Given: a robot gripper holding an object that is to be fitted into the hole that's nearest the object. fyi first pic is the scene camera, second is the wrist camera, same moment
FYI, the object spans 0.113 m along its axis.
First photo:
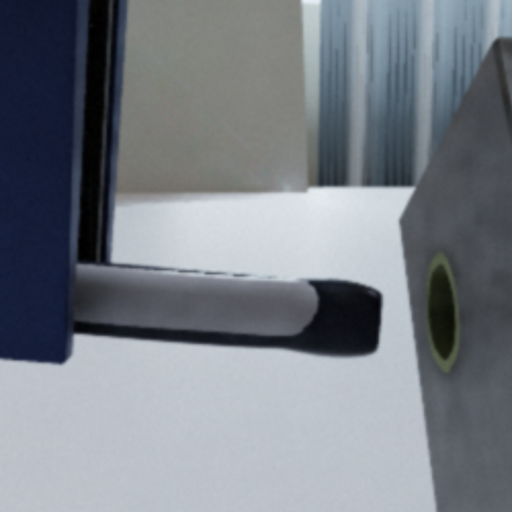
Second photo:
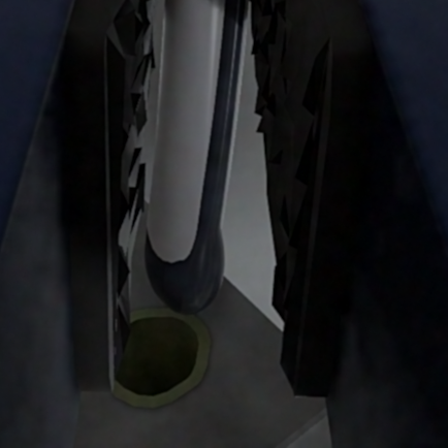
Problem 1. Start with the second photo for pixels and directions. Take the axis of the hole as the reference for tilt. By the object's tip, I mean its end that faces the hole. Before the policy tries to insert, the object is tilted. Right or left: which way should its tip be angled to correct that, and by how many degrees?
Right, 11 degrees
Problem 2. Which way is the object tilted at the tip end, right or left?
Left
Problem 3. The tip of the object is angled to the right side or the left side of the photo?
It is angled to the left side.
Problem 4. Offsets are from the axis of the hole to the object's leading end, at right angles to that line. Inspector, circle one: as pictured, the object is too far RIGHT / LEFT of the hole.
Right
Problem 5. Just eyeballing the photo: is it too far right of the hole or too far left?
It's too far right.
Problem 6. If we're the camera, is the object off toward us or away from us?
away from us
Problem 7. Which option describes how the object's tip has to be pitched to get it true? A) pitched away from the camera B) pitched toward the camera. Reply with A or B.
B
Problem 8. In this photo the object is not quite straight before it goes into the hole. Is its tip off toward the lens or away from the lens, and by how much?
Away from the lens, 7°
